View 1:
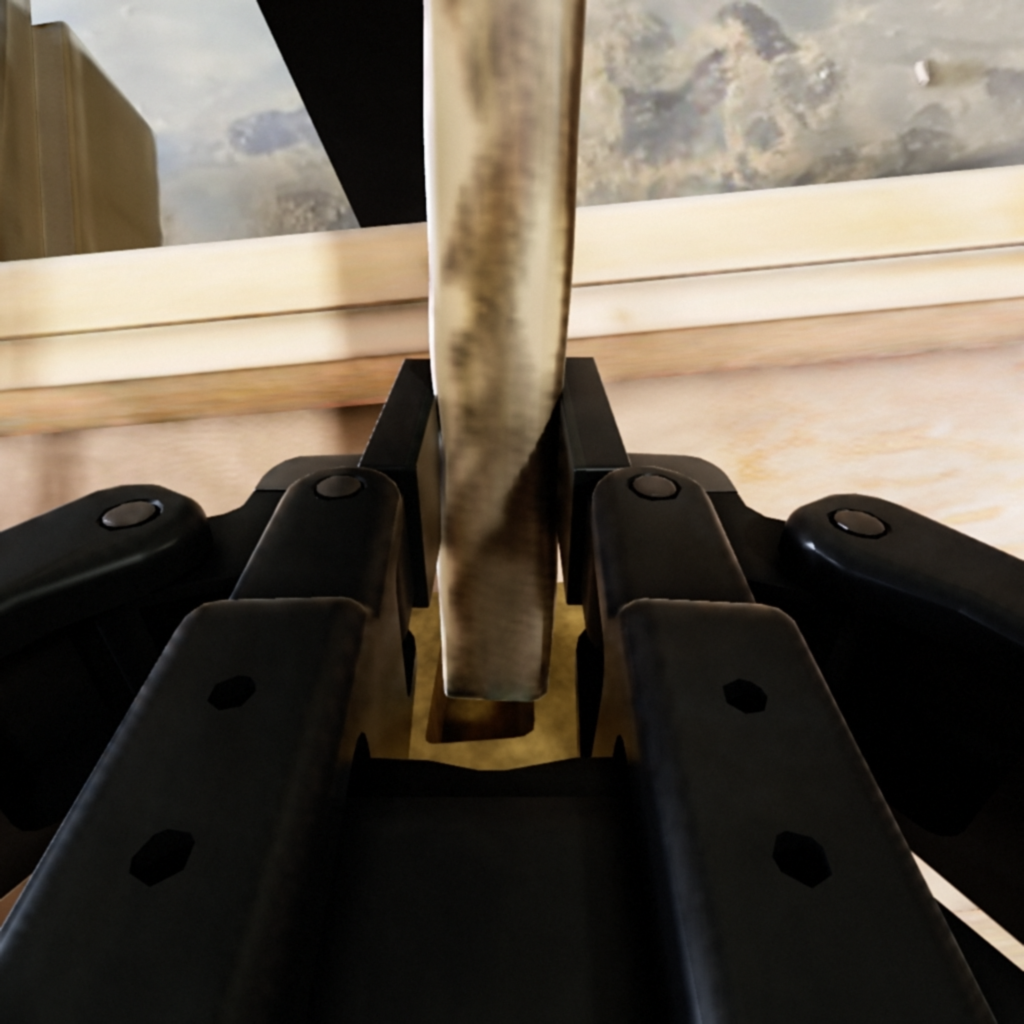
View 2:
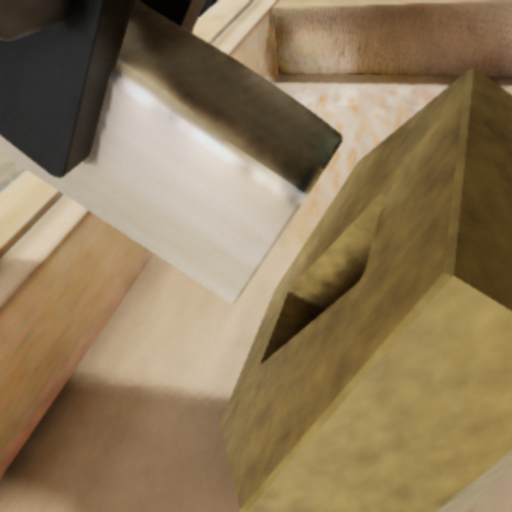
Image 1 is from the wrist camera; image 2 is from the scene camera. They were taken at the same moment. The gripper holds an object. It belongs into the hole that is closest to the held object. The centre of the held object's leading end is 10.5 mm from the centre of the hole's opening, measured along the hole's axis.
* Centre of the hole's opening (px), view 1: [483, 673]
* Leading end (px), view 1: [502, 642]
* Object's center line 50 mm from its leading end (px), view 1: [506, 395]
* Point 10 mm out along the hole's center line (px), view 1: [478, 635]
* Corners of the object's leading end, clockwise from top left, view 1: [465, 594], [550, 598], [551, 705], [440, 699]
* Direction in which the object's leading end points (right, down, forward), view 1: [-0.02, 0.92, 0.38]
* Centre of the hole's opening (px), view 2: [315, 286]
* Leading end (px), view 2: [284, 228]
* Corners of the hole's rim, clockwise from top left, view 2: [387, 185], [362, 279], [260, 365], [289, 289]
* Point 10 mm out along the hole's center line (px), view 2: [270, 260]
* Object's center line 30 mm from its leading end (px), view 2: [146, 135]
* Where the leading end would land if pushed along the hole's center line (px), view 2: [332, 256]
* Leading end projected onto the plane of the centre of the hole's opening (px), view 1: [507, 683]

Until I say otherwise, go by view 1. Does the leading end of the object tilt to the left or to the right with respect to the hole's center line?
Left

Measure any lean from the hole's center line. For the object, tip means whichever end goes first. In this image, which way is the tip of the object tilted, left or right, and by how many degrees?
Left, 7 degrees

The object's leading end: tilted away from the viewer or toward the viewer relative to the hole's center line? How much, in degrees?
Toward, 1°

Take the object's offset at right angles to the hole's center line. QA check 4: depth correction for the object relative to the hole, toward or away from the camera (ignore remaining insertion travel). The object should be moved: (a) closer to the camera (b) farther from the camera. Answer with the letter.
b

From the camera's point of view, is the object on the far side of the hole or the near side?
The near side

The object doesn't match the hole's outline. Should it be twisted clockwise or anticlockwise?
anticlockwise

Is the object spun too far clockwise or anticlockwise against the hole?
clockwise

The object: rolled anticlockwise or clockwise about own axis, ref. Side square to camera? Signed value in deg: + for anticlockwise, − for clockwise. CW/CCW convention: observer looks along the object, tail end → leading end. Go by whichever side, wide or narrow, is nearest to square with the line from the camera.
-3

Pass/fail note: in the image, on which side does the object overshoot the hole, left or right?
Right

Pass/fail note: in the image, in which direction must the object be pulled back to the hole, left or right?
Left

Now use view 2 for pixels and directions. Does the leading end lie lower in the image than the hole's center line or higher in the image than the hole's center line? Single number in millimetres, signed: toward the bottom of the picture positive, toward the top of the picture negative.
-6.3

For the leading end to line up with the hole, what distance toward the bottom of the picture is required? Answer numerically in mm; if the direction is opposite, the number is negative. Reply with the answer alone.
+6.3
